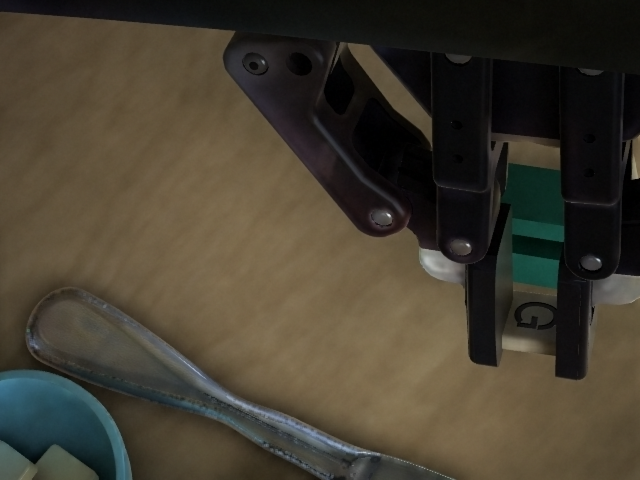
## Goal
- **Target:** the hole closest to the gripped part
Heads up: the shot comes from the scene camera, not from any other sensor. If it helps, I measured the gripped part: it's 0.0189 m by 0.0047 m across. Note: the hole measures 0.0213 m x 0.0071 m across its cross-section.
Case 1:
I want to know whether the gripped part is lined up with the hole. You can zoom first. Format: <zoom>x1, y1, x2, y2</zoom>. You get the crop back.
<zoom>370, 170, 640, 440</zoom>
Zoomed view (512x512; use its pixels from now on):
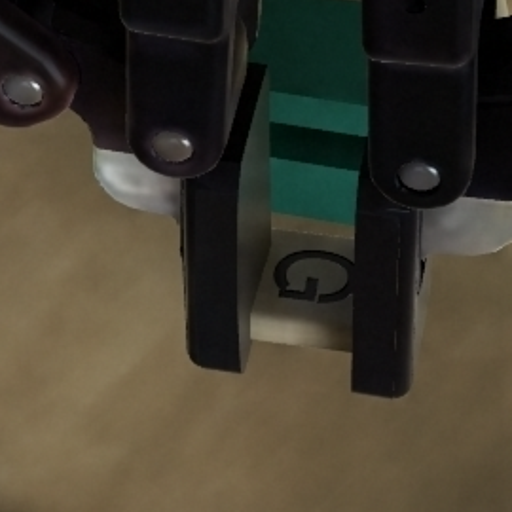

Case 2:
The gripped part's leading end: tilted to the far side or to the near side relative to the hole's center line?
far side

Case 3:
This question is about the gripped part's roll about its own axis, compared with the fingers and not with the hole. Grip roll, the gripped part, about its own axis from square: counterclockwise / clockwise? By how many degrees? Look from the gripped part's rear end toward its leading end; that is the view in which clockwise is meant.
0°

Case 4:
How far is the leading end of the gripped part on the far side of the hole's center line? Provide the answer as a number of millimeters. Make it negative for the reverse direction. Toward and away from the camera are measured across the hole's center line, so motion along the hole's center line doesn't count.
-6.7

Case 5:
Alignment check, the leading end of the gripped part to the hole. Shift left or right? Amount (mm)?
left, 2.4 mm

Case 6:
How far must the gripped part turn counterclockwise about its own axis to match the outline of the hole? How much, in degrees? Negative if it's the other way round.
-4

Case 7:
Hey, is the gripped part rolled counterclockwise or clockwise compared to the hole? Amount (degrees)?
counterclockwise, 4°
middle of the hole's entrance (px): (329, 149)
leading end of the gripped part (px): (326, 244)
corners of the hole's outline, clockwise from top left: (259, 119), (404, 142), (399, 178), (256, 155)
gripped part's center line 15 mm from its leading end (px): (310, 316)
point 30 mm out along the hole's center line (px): (297, 292)
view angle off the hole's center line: 43°
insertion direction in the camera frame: [0.27, -0.66, 0.70]
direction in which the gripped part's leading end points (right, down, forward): [0.27, -0.61, 0.74]
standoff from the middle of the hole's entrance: 26.3 mm
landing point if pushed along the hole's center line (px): (352, 119)
